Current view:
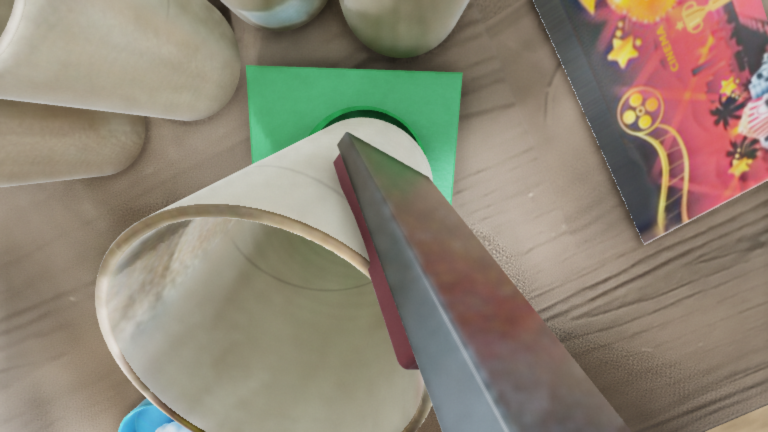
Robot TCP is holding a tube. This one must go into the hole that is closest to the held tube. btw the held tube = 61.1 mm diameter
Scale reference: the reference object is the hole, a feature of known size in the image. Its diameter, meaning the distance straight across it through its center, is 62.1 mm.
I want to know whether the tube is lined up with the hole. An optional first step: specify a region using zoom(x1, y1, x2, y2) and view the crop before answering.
zoom(120, 0, 520, 400)
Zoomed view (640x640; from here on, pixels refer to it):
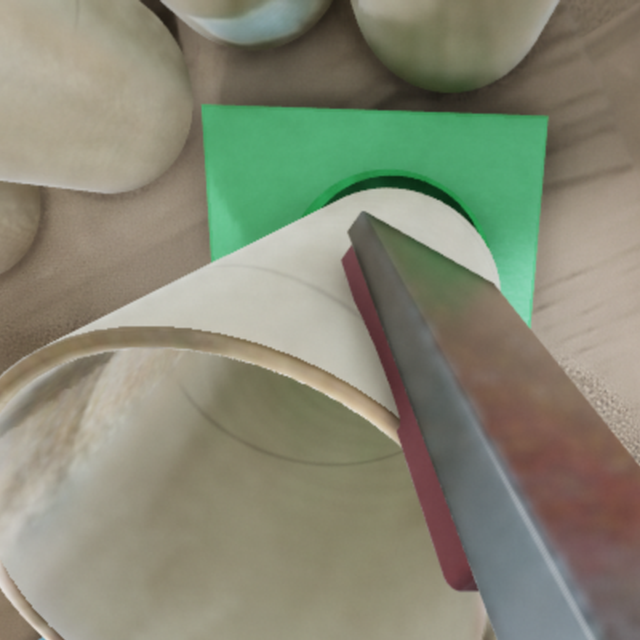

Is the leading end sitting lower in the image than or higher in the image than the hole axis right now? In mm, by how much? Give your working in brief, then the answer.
Leading end at (392, 299), hole at (389, 278)
Gap along the axis ≈ 8.6 mm
Pushed straight in, it lands at (394, 296)
Its miss has a component of 17.5 px down in the image
Scale that way ≈ 3.33 px/mm
Offset = 17.5 / 3.33 = 5.3 mm
Final answer: Lower, 5.3 mm

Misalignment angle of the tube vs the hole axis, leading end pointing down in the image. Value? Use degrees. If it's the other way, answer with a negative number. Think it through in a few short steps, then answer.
Leading end at (392, 299)
50 mm back along its center line: (342, 384)
If it were straight, that would be at (374, 336)
The difference has a component of 50.2 px down in the image
At about 5.1 px/mm, that's 50.2 / 5.1 = 9.8 mm
Its tail end leans asin(9.8 / 50) = 11° that way, so its leading end points up in the image
Final answer: -11

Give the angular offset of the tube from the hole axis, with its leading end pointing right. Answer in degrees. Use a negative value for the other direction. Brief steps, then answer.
Leading end at (392, 299)
50 mm back along its center line: (342, 384)
If it were straight, that would be at (374, 336)
The difference has a component of 34.2 px left
At about 5.26 px/mm, that's 34.2 / 5.26 = 6.5 mm
Its tail end leans asin(6.5 / 50) = 7° that way, so its leading end points right
Final answer: +7

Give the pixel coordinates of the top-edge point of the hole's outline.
(387, 169)

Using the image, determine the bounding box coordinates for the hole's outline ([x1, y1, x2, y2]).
[285, 169, 493, 378]

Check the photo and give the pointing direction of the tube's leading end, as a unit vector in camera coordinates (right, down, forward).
[0.14, -0.41, 0.90]

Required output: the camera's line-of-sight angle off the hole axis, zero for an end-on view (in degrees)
7 degrees
